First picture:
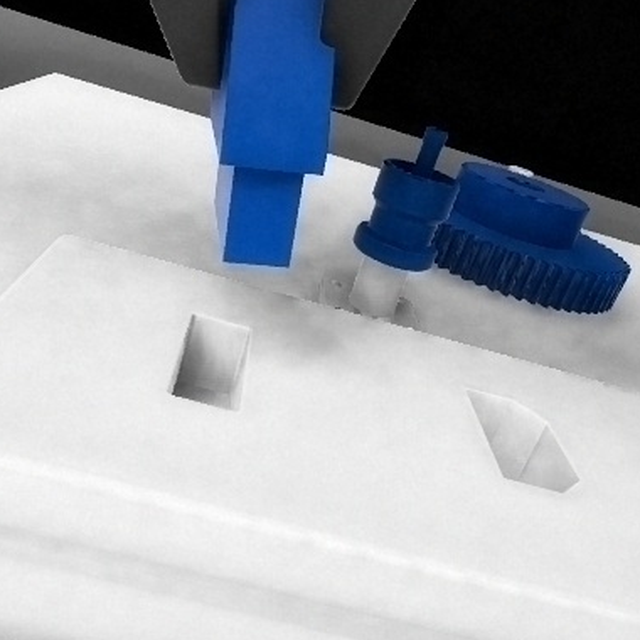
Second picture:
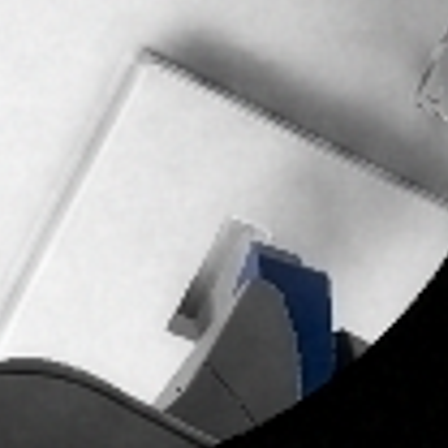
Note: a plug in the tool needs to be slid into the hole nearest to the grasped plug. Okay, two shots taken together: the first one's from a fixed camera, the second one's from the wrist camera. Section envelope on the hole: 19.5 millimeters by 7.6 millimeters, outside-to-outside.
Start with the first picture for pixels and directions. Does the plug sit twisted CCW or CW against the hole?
It sits twisted 9.2° CCW.
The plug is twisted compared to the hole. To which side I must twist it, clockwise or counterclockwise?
Clockwise
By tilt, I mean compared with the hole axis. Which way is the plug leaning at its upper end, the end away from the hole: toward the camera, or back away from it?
Toward the camera
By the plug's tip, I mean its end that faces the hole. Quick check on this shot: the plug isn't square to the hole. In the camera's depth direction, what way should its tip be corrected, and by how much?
Toward the camera, 1.8°
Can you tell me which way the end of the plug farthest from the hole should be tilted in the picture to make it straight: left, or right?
Right
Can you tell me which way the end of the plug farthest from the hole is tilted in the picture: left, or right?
Left
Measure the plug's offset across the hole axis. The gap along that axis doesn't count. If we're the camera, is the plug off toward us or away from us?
away from us
